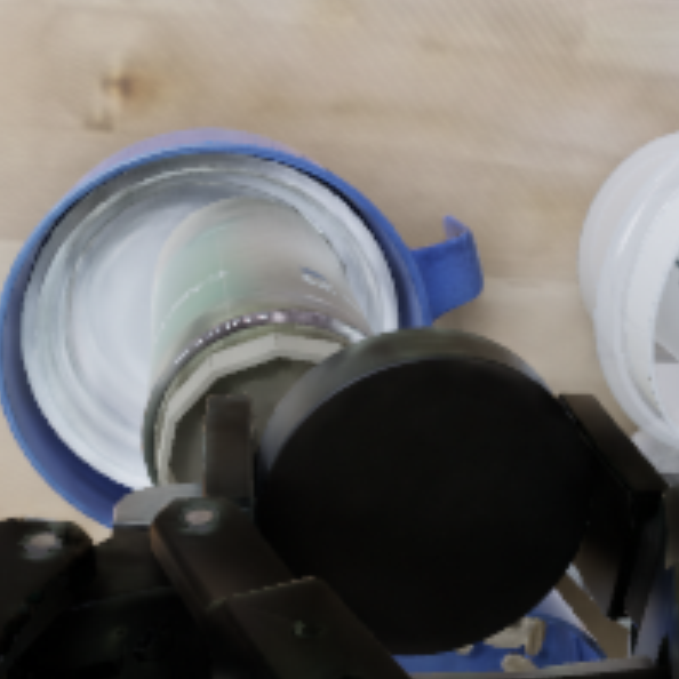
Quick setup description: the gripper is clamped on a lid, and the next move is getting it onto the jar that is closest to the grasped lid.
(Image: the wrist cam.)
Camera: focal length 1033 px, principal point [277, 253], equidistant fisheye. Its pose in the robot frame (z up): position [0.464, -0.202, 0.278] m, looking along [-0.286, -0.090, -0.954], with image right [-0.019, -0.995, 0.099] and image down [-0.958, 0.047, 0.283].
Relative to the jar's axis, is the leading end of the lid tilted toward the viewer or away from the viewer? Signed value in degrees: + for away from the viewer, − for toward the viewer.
4

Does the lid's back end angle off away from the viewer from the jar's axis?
No

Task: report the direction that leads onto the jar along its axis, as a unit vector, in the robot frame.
[0.00, 0.00, -1.00]

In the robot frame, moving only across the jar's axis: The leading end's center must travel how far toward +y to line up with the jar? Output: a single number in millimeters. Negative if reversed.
18

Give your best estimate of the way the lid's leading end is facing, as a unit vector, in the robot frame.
[-0.06, -0.04, -1.00]

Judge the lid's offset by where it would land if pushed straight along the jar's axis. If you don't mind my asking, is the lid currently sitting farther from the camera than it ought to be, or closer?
closer

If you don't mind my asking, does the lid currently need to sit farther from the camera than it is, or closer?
farther

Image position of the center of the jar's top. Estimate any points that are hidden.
[285, 466]

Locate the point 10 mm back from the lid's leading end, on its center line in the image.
[427, 510]

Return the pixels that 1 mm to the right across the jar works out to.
5.8

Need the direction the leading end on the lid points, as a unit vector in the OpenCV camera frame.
[-0.06, -0.23, 0.97]

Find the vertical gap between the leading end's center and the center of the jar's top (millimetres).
20 mm

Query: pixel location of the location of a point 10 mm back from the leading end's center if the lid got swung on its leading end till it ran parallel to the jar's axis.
[430, 513]

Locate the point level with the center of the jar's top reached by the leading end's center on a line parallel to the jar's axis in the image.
[389, 424]
